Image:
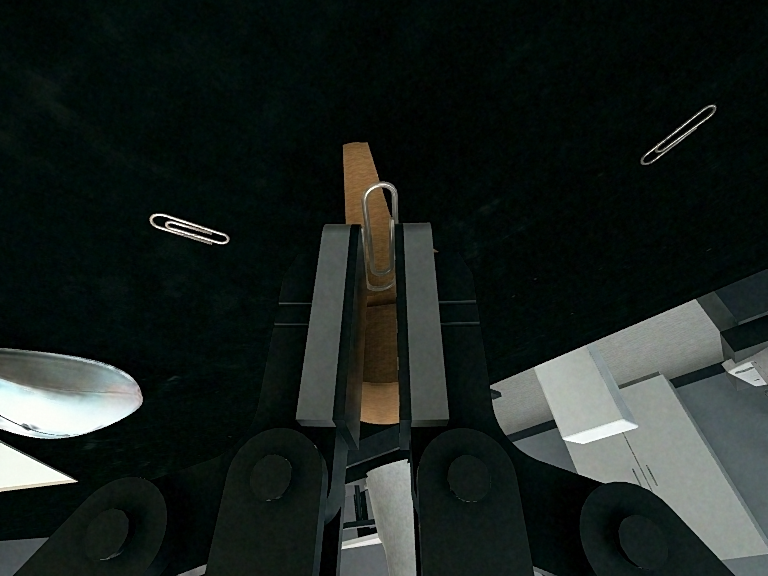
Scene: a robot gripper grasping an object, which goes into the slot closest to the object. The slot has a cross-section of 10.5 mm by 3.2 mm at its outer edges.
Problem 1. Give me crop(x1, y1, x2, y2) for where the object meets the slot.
crop(280, 130, 500, 350)
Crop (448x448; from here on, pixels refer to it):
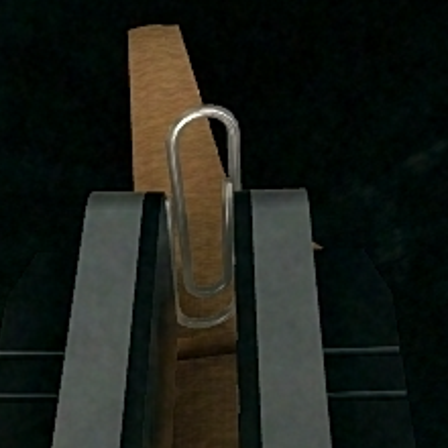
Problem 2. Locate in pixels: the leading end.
(208, 325)
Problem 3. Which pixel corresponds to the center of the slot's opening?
(208, 345)
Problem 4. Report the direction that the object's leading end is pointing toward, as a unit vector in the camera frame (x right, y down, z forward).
[0.03, 0.64, 0.76]
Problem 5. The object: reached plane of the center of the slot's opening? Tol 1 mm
no
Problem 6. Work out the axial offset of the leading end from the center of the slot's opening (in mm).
8.5 mm
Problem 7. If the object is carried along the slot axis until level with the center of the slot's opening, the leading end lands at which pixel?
(209, 364)
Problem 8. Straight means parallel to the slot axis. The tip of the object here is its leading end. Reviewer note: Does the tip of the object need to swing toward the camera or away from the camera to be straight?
The tip needs to swing 5° away from the camera.
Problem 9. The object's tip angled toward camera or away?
toward
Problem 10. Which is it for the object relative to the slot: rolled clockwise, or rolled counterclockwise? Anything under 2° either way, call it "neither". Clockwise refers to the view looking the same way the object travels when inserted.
counterclockwise
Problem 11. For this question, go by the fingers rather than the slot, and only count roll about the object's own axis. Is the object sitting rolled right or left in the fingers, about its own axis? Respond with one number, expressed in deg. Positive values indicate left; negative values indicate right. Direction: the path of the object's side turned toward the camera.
-16
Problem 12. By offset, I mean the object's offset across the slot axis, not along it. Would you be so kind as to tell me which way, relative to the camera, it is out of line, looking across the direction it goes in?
Toward the camera
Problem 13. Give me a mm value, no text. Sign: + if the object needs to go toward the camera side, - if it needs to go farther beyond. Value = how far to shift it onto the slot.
-2.8
